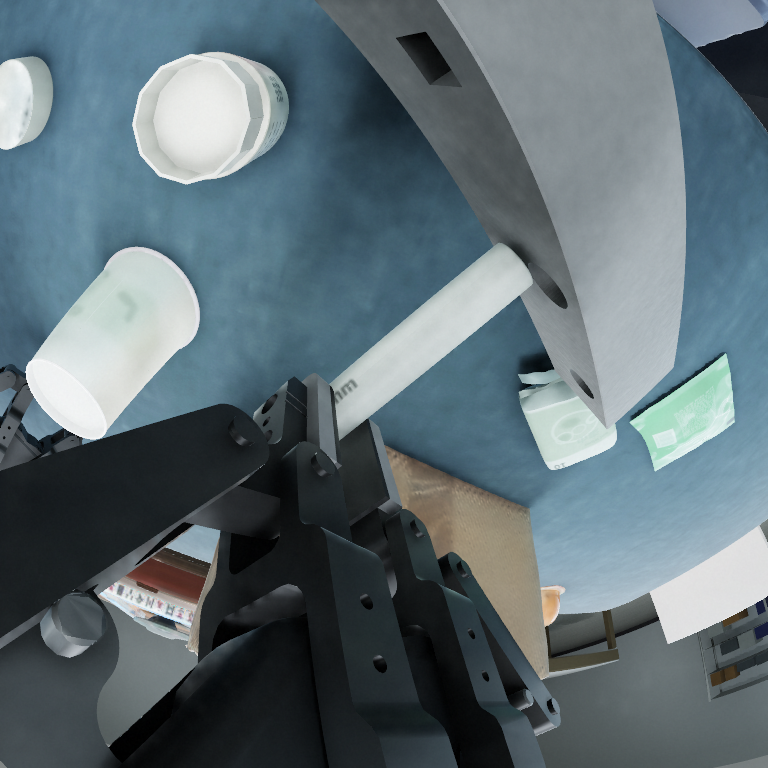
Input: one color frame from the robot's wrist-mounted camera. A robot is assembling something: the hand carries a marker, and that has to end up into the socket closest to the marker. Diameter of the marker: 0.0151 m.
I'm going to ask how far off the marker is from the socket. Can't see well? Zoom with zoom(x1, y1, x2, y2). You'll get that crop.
zoom(350, 140, 660, 450)
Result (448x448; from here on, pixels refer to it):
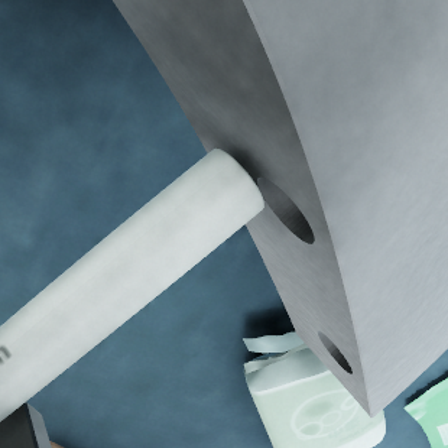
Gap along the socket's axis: 2.9 mm
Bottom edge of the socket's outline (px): (312, 244)
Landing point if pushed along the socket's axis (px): (250, 168)
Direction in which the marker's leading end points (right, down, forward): [0.75, -0.62, -0.22]
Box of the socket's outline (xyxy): [257, 177, 314, 244]
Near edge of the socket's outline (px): (295, 204)
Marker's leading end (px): (240, 177)
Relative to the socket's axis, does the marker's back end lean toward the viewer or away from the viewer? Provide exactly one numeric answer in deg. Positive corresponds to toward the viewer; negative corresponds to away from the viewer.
0
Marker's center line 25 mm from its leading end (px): (143, 256)
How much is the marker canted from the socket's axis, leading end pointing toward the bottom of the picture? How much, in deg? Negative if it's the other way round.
1
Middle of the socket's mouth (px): (285, 210)
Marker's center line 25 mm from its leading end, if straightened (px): (145, 258)
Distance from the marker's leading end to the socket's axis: 10.7 mm
